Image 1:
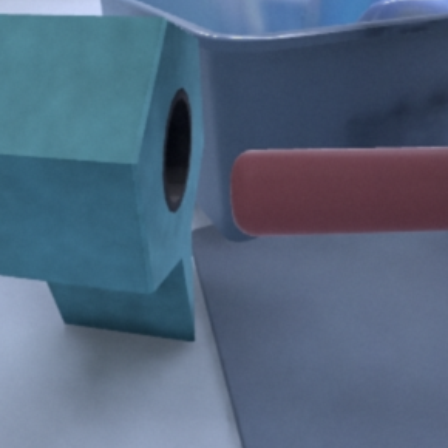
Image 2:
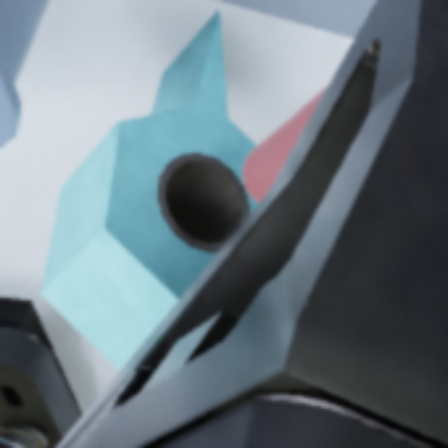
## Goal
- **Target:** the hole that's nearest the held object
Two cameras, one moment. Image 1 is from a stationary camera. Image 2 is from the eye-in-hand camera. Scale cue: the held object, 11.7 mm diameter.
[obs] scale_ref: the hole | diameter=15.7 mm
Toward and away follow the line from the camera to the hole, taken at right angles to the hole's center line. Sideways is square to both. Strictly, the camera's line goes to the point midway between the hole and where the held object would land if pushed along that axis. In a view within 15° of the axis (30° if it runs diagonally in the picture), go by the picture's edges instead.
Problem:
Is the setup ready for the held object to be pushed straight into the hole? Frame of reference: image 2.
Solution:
Not yet. Swing the held object's rear end 6° to the far side, pivoting on its leading end. Shift the held object 5 mm toward the top of the picture and 6 mm to the near side. Then push it straight in.
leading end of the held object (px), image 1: (232, 193)
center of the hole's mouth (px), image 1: (178, 149)
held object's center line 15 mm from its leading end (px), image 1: (344, 191)
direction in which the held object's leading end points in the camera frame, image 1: [-0.98, 0.05, 0.19]
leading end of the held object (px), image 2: (266, 182)
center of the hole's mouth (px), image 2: (204, 201)
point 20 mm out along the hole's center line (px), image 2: (259, 149)
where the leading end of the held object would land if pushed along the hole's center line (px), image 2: (241, 205)
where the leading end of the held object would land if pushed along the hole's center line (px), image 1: (167, 187)
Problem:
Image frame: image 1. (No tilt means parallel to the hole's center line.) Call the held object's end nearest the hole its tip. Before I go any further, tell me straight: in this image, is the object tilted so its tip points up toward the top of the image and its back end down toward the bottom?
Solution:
No
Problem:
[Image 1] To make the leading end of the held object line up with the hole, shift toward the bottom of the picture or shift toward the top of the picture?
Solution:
up
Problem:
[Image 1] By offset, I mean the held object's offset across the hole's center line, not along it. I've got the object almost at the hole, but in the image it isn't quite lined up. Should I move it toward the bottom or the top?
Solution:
top
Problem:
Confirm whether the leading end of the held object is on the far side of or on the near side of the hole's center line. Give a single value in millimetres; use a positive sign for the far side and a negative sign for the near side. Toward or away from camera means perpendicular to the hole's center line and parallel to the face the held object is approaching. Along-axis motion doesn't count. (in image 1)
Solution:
-5
